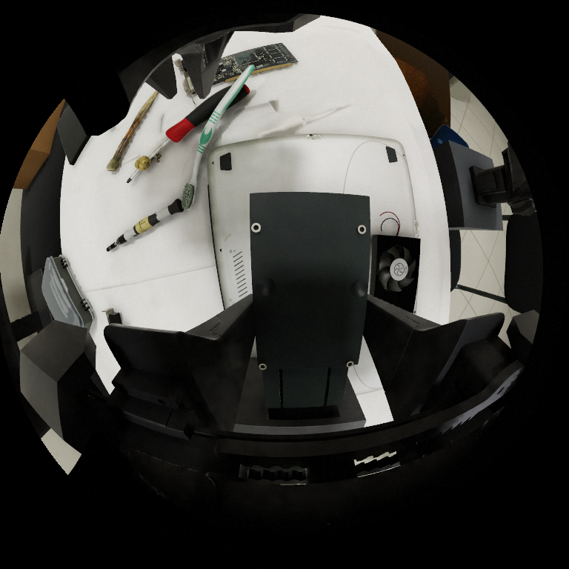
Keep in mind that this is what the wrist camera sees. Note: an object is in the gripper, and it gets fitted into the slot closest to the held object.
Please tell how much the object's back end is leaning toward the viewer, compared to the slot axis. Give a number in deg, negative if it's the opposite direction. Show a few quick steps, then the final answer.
If it were straight, the object would be seen about 45° from end-on
It's seen about 45° from end-on
Its back end leans 45 - 45 = 0°
=> 0
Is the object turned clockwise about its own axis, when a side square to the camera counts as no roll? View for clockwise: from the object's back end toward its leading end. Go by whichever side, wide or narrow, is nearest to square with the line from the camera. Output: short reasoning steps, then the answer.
Across its leading end, its midline runs from (266, 398) to (338, 395)
Square to the camera, that would run from (267, 395) to (339, 398)
So it's rolled about 6° anticlockwise
=> No
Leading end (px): (303, 398)
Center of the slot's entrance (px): (302, 409)
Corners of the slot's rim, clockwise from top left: (267, 401), (335, 399), (340, 416), (265, 419)
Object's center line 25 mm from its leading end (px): (304, 374)
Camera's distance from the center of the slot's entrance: 17.0 cm
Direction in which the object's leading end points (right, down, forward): [0.01, 0.98, 0.22]
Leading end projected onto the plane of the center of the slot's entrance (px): (302, 408)
